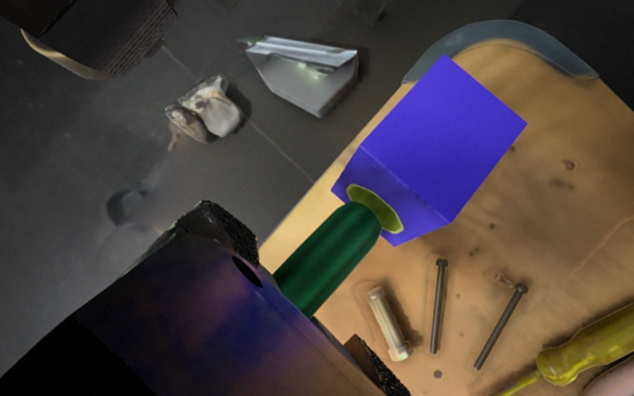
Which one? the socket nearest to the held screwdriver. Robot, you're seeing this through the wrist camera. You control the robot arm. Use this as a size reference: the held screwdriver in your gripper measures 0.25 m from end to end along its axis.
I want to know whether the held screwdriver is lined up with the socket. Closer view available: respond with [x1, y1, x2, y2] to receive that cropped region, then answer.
[240, 160, 390, 310]
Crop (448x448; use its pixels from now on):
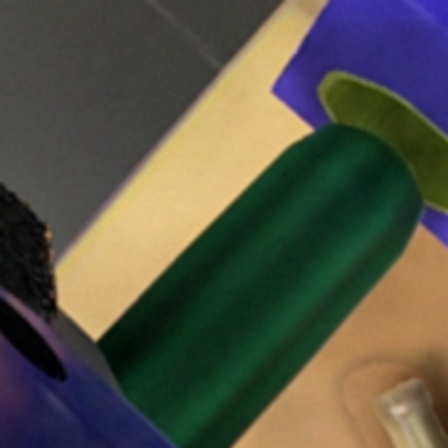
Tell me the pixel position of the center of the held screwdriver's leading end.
(388, 153)
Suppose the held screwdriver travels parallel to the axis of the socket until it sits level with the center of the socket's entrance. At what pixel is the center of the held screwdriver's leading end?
(394, 146)
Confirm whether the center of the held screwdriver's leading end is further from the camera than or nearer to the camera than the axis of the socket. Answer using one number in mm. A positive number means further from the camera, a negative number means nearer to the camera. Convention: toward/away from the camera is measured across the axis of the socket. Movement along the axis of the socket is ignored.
1.6
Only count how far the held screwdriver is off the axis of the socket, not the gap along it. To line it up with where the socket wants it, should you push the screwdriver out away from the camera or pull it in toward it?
Pull in
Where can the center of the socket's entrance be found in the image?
(400, 147)
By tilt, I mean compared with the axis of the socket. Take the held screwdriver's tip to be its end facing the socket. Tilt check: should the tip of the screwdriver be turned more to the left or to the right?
left
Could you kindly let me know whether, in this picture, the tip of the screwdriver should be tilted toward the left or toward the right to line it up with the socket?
The tip should be tilted toward the left.
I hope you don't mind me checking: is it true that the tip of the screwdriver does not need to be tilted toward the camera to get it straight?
Yes
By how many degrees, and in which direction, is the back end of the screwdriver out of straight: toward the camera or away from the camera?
6°, away from the camera
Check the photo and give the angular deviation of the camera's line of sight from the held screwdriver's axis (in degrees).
76
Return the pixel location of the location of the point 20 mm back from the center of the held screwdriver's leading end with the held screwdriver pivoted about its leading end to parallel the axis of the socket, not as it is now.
(300, 255)
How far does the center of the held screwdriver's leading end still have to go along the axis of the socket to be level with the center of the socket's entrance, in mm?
1.3 mm
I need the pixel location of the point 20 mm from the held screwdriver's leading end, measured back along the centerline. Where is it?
(294, 253)
